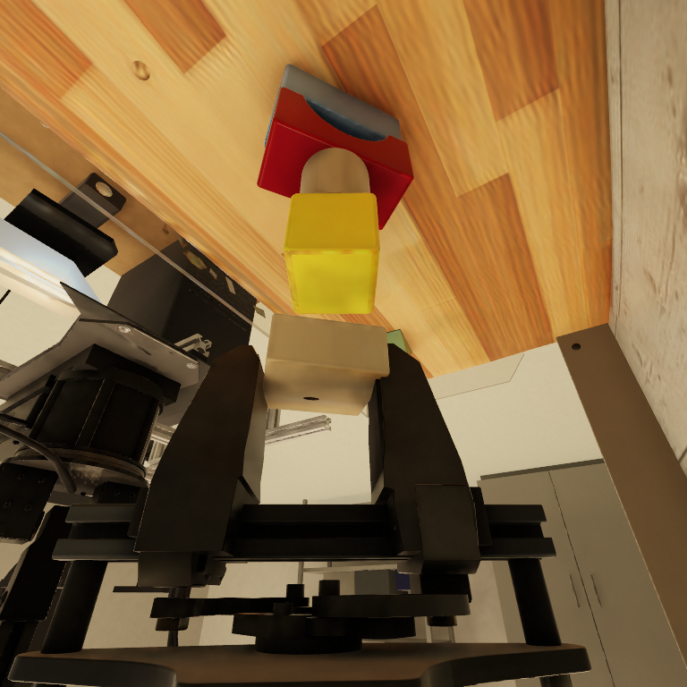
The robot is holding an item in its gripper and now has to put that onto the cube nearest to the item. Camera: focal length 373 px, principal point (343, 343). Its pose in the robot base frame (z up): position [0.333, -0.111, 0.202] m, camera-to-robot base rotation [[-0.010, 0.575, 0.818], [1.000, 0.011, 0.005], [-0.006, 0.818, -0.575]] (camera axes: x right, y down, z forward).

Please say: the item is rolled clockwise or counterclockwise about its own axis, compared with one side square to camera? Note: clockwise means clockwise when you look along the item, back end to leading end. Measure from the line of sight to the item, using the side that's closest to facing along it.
Clockwise

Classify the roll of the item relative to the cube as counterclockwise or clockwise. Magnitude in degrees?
13 deg clockwise

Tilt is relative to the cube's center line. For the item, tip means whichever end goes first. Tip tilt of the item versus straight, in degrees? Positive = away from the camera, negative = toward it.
-4°

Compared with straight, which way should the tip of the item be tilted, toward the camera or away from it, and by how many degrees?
Away from the camera, 4°

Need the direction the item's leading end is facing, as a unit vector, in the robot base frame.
[-0.07, -0.01, -1.00]

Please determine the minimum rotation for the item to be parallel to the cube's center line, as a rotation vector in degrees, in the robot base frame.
[1, -4, 0]

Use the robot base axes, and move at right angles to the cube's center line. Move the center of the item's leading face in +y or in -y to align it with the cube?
+y

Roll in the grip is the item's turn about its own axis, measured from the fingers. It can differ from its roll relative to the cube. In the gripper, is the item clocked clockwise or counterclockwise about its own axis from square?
Clockwise

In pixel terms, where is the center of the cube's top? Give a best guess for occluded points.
(332, 287)

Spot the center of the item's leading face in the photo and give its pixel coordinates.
(321, 347)

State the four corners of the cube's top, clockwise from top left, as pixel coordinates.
(284, 251), (379, 252), (372, 316), (293, 315)

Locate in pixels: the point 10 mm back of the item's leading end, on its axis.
(320, 379)

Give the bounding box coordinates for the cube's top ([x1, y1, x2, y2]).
[284, 251, 379, 316]

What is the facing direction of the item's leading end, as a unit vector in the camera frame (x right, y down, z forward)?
[-0.01, -0.86, 0.52]

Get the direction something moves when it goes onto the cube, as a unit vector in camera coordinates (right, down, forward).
[0.01, -0.82, 0.58]

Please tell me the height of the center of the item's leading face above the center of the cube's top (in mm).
24.0

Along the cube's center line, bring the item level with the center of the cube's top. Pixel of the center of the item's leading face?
(324, 286)

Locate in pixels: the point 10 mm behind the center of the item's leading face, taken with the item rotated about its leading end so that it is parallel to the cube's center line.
(319, 378)
